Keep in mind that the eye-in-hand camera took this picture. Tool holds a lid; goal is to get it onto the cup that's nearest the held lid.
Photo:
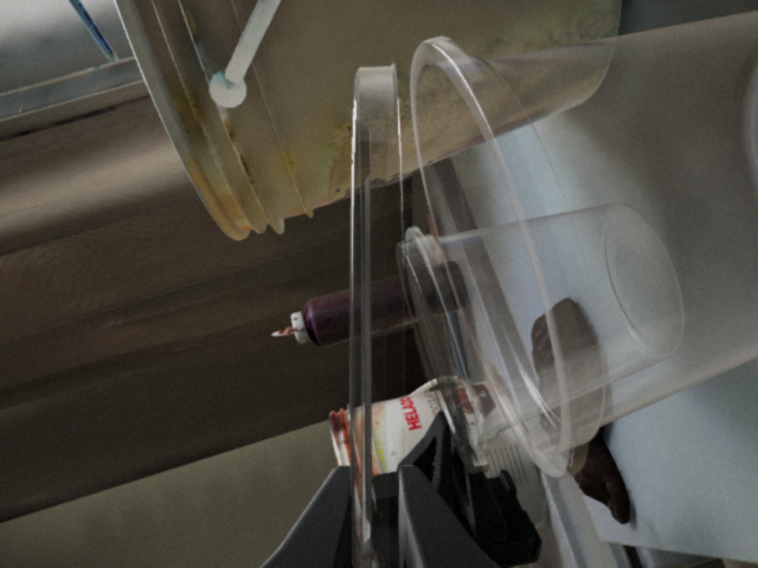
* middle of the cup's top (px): (476, 263)
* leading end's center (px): (391, 345)
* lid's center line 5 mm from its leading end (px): (369, 345)
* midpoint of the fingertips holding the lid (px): (376, 494)
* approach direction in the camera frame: [0.95, -0.29, 0.04]
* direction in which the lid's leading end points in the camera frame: [1.00, 0.00, 0.01]
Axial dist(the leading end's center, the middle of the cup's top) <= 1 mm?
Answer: no
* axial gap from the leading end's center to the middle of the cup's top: 29.6 mm
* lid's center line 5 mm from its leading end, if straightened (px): (370, 351)
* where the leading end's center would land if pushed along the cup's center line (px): (511, 307)
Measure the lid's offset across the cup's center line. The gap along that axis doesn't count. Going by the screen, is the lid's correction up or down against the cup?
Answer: The correction is up on the screen.
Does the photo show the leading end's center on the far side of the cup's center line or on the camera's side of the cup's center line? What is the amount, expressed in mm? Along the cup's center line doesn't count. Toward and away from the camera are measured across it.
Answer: camera's side, 25.6 mm
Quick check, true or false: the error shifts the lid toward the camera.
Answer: True
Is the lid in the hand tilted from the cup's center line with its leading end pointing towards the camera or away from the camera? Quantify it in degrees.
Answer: towards, 1°
